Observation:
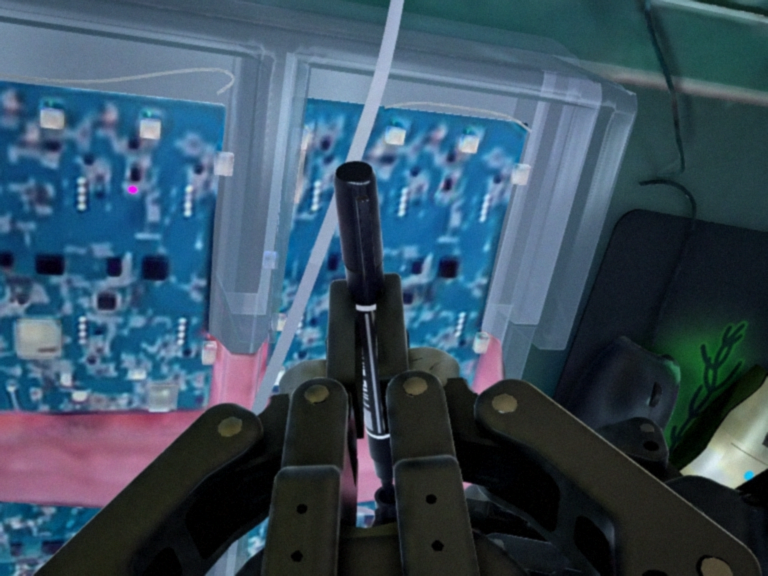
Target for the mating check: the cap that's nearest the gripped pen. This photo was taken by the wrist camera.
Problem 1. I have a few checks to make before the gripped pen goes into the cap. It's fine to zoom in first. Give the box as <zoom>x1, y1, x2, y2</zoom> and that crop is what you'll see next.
<zoom>370, 430, 470, 530</zoom>
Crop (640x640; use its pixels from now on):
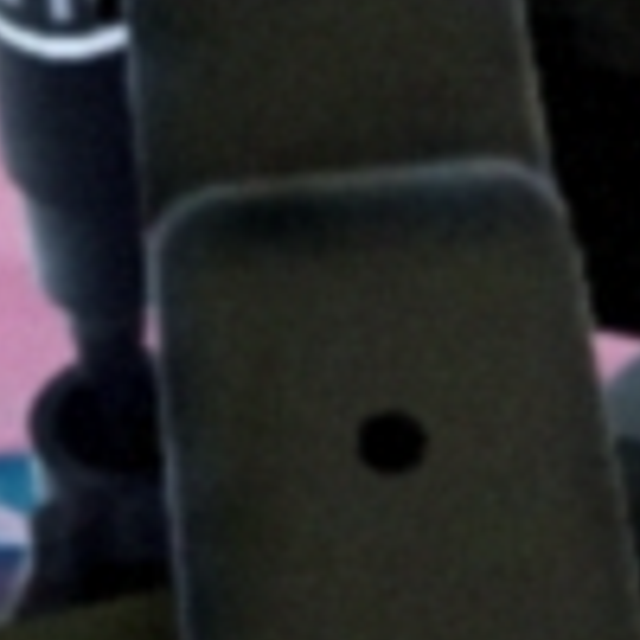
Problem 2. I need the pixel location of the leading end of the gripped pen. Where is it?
(117, 412)
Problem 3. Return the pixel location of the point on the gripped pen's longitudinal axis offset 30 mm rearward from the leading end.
(84, 90)
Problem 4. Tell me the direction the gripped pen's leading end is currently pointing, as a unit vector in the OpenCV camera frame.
[0.06, 0.73, 0.68]
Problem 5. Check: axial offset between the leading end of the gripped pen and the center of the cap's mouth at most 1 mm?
Yes
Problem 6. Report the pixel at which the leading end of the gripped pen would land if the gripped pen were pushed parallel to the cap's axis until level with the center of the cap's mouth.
(118, 419)
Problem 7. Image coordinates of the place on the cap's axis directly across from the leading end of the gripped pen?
(126, 412)
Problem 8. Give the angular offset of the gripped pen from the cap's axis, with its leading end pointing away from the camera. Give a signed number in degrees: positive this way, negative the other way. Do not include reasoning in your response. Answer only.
14.3
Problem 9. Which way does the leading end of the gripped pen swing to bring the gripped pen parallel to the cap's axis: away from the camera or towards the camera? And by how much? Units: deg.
Towards, 14.3°
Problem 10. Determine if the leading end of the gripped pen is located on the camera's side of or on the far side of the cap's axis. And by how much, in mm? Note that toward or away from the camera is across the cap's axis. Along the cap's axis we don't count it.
Far side, 0.1 mm
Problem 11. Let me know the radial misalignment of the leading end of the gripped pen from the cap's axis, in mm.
0.5 mm
